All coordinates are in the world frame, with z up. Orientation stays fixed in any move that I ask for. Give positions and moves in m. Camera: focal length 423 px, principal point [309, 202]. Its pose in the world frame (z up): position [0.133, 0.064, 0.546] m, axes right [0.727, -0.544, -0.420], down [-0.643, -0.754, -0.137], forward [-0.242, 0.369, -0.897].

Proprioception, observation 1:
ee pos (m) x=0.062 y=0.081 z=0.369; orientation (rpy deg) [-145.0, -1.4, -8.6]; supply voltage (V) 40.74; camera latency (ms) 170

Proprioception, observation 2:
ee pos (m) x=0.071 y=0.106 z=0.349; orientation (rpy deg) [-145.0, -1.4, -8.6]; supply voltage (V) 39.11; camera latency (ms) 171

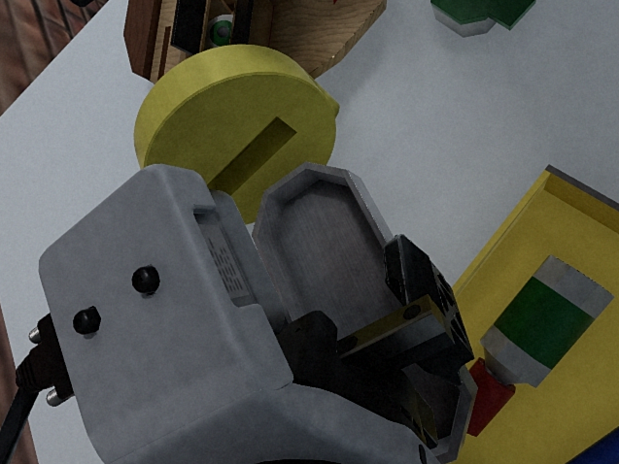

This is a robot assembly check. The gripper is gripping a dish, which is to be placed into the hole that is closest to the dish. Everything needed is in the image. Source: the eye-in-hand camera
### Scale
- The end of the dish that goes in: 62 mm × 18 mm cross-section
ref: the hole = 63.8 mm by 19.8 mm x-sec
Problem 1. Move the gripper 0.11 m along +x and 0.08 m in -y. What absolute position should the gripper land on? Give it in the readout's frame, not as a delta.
x=0.181 y=0.026 z=0.349
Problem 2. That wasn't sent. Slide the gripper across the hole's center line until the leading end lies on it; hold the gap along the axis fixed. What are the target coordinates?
x=0.054 y=0.107 z=0.351
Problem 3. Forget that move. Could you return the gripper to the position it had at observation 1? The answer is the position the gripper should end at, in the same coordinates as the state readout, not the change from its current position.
x=0.062 y=0.081 z=0.369
